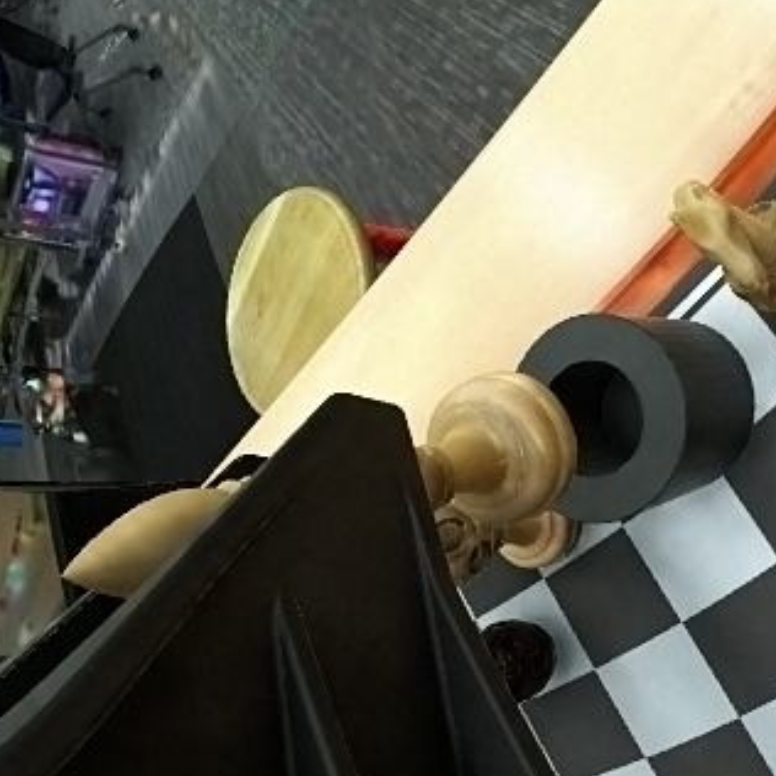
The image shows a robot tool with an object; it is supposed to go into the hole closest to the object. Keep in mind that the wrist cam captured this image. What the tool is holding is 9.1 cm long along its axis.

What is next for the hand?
Swing the object's back end 9° toward the top of the picture and 3° to the far side, pivoting on its leading end. Move the object 3.1 mm toward the top of the picture and 11.9 mm to the far side. Then guide it straight in.
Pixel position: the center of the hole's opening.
(589,419)
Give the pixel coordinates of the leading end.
(511,444)
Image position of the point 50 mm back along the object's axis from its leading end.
(320,515)
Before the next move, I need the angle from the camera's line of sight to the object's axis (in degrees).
36°
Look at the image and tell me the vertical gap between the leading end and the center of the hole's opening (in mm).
48.8 mm
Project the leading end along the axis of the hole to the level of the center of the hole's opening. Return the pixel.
(630,425)
